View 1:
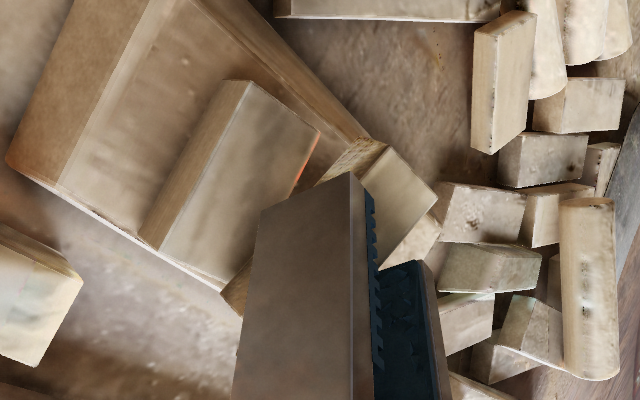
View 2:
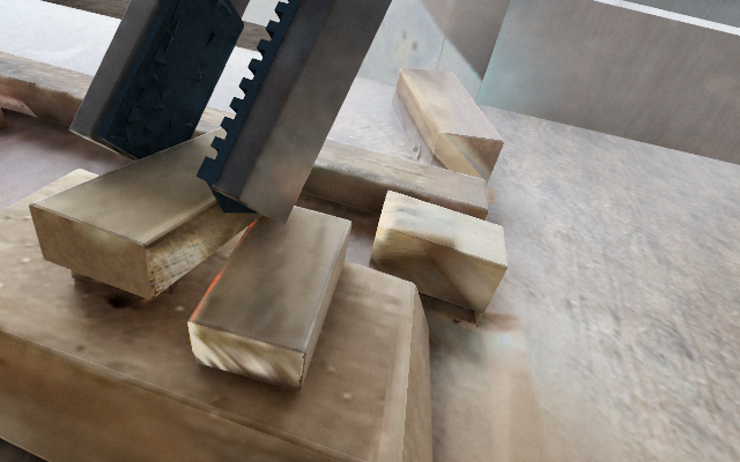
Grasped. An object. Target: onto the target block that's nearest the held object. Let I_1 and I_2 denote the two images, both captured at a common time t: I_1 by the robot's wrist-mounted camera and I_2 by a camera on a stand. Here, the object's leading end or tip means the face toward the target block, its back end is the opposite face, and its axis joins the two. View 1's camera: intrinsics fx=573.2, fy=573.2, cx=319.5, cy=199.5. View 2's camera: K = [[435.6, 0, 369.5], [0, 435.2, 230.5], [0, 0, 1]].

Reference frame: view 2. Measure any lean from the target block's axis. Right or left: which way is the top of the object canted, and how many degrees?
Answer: Right, 3 degrees
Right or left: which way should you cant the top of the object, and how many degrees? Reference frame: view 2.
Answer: Left, 3 degrees
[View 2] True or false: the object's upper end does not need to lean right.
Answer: true
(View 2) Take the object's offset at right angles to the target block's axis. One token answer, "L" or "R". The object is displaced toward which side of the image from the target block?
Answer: L
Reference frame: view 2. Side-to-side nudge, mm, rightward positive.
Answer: 18.9 mm
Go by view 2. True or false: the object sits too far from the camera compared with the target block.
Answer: True
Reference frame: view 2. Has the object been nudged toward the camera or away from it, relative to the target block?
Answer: Away from it
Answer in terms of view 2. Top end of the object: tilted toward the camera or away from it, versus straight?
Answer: Away
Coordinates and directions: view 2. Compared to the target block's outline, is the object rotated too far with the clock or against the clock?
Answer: with
